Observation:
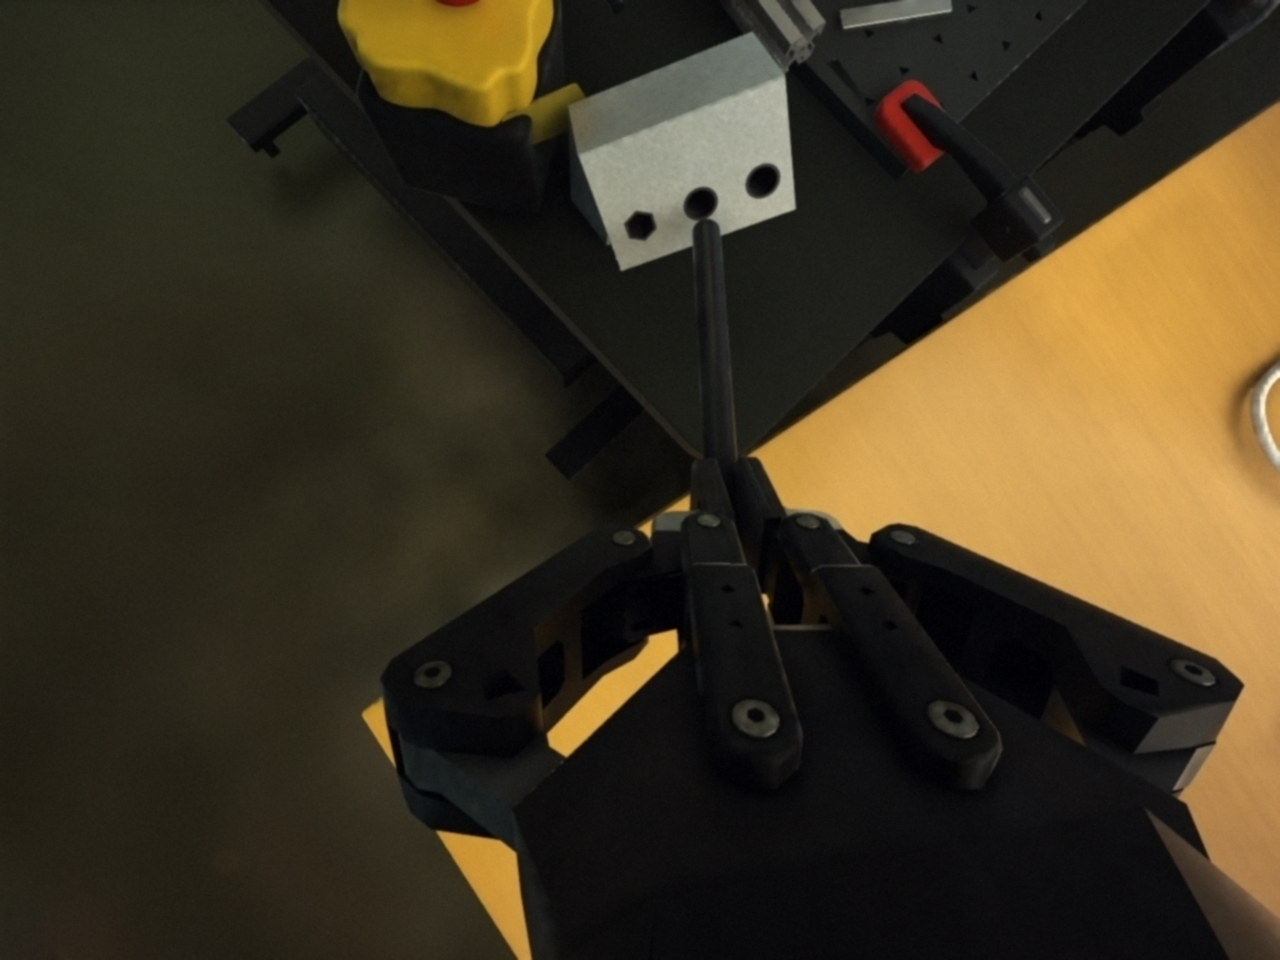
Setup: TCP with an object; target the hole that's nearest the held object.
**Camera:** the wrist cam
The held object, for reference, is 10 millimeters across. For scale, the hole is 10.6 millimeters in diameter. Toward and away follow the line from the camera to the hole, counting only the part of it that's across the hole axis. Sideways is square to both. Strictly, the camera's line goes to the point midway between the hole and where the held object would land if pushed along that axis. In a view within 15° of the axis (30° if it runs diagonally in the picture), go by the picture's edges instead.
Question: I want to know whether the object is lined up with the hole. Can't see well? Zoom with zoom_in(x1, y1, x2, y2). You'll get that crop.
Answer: zoom_in(630, 150, 770, 290)
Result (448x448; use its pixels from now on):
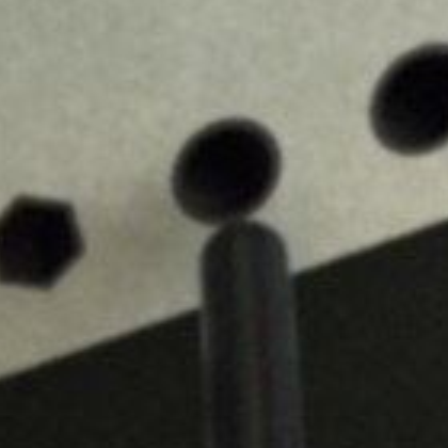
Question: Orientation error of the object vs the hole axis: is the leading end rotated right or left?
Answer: right
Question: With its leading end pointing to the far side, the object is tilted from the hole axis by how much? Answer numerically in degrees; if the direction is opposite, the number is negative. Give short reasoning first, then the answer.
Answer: Leading end at x=242, y=242
20 mm back along its center line: x=251, y=383
If it were straight, that would be at x=283, y=345
The difference has a component of 24.8 px to the far side
At about 7.79 px/mm, that's 24.8 / 7.79 = 3.2 mm
Its rear end leans asin(3.2 / 20) = 9° that way, so its leading end points to the near side
So: -9
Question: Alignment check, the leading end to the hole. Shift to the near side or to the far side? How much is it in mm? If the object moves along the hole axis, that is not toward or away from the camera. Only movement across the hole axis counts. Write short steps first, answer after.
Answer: Leading end at x=242, y=242, hole at x=226, y=173
Gap along the axis ≈ 10.6 mm
Pushed straight in, it lands at x=222, y=192
Its miss has a component of 15.4 px to the far side
Scale that way ≈ 7.9 px/mm
Offset = 15.4 / 7.9 = 1.9 mm
So: near side, 1.9 mm
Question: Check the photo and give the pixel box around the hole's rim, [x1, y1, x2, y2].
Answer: [180, 127, 272, 217]
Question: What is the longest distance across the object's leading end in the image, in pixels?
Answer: 83 px
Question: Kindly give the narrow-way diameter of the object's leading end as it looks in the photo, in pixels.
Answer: 62 px
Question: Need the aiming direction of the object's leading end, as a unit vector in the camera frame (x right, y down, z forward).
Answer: [0.00, -0.92, 0.38]
